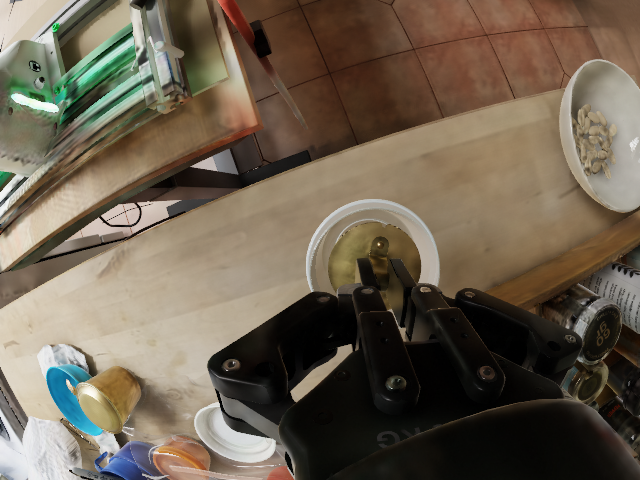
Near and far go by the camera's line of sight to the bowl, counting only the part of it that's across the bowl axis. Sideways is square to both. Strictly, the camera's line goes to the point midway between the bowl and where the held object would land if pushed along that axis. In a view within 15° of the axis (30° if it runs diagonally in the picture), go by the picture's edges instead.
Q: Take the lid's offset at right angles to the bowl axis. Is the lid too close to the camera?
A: Yes.

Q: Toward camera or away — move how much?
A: 4.3 mm away from the camera.
